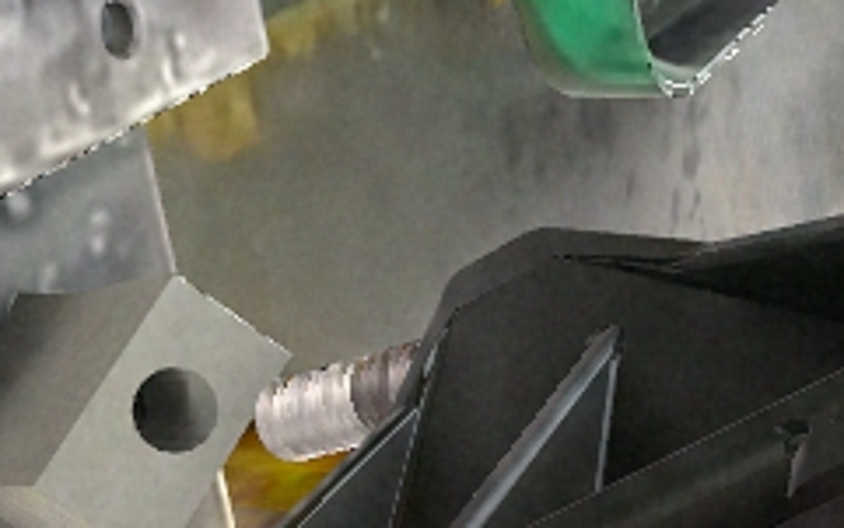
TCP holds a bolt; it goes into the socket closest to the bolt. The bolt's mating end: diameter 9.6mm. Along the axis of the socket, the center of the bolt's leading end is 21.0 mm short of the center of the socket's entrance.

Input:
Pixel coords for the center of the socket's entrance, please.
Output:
[175, 410]
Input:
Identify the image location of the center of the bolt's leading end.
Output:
[284, 421]
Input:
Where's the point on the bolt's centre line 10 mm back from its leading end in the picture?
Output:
[340, 406]
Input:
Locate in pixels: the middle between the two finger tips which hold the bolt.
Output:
[617, 285]
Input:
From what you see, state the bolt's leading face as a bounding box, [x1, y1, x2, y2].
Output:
[249, 380, 318, 463]
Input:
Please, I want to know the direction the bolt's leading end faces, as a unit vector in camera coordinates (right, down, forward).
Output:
[-0.79, 0.19, 0.58]
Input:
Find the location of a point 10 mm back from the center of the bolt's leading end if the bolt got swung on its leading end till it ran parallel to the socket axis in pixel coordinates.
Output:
[320, 420]
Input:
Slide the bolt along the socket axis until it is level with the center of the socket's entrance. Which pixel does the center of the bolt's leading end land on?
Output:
[215, 423]
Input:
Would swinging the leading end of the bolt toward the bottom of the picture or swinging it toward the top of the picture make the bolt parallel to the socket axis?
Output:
up
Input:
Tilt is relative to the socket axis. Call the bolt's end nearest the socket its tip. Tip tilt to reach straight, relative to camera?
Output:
15° away from the camera.
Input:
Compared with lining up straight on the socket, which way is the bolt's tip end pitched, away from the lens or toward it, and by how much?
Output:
Toward the lens, 15°
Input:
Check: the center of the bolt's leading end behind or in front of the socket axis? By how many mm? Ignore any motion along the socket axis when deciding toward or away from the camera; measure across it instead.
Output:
5.1 mm behind
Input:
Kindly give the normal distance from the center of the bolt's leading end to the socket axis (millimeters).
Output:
5.4
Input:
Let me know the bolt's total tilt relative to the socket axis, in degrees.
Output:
17
